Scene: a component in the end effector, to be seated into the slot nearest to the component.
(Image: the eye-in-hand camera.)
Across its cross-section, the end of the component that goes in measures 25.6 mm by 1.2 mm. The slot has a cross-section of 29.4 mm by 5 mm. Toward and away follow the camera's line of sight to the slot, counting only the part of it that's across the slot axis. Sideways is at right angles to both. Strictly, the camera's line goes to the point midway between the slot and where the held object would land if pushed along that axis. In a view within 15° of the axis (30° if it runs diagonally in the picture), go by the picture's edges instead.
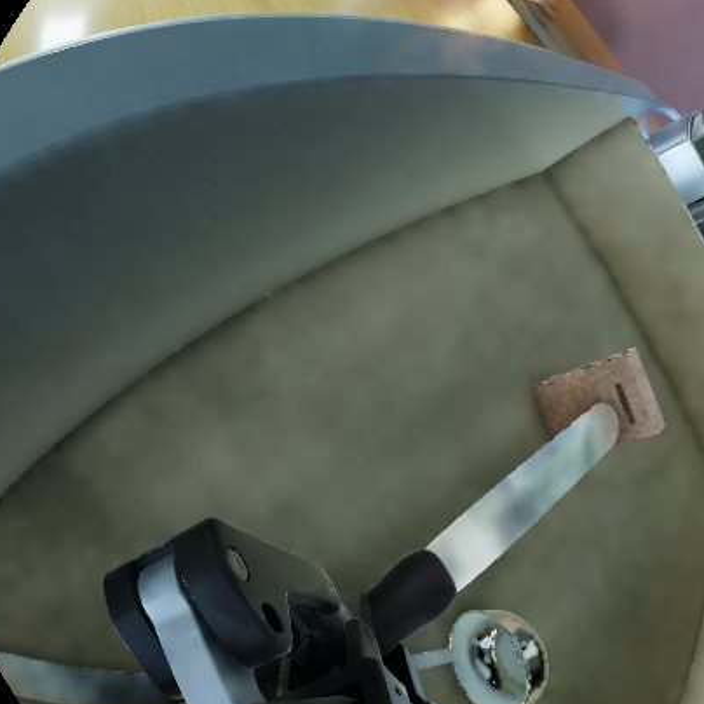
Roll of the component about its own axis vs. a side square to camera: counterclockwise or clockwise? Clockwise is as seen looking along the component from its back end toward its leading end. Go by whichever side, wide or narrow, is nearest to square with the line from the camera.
Clockwise

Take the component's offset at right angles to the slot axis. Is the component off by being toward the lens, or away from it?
Away from the lens, 9.3 mm.

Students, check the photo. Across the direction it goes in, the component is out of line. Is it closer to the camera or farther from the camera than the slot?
Farther

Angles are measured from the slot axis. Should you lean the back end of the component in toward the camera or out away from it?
toward

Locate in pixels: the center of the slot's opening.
[625, 405]

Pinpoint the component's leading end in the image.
[615, 414]

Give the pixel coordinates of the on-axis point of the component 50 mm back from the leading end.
[574, 452]

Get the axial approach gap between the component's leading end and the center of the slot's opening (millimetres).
1.1 mm

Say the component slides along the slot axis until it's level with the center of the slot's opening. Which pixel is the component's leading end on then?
[616, 413]

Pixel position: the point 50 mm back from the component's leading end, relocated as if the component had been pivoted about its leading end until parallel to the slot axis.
[579, 447]
